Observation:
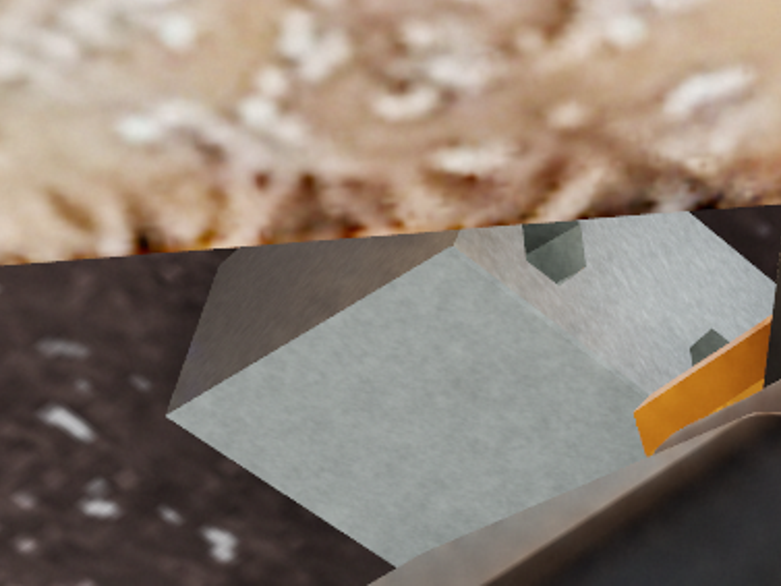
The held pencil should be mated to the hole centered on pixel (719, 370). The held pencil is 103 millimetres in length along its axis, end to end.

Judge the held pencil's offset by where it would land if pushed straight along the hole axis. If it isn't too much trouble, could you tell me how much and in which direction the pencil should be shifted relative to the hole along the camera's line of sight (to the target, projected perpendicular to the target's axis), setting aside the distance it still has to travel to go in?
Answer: 24 mm away from the camera
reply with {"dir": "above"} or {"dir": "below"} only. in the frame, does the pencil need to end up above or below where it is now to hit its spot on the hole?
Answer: {"dir": "above"}
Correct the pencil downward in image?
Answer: No
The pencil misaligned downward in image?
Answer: Yes
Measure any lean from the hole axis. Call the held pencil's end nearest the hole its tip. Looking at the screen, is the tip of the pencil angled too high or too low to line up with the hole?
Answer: Too low
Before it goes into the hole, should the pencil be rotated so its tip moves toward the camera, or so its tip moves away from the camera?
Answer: It should be rotated so its tip moves away from the camera.
